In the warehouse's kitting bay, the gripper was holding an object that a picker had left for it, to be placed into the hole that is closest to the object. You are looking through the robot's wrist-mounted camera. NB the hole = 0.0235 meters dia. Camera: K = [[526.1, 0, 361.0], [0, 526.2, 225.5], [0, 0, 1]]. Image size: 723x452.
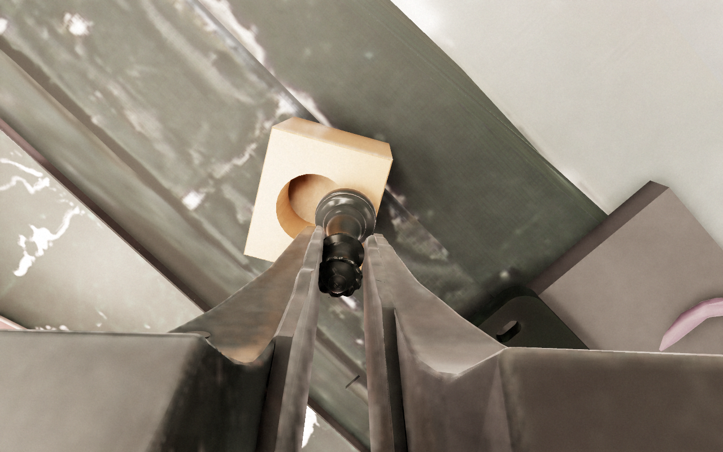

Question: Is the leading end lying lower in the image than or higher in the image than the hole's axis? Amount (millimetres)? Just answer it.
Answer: 1.0 mm lower
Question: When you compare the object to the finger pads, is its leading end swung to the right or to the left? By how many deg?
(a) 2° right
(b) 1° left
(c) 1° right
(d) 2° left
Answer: a
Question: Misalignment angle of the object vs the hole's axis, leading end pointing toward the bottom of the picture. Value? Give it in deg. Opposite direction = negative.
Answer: -12
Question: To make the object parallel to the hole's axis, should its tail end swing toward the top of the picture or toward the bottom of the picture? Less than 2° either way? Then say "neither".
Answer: up
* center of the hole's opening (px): [312, 209]
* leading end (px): [345, 215]
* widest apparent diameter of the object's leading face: 61 px
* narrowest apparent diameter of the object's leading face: 54 px
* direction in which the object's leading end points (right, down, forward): [0.03, -0.46, 0.89]
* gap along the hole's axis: 2.7 mm
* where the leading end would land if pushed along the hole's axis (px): [346, 213]
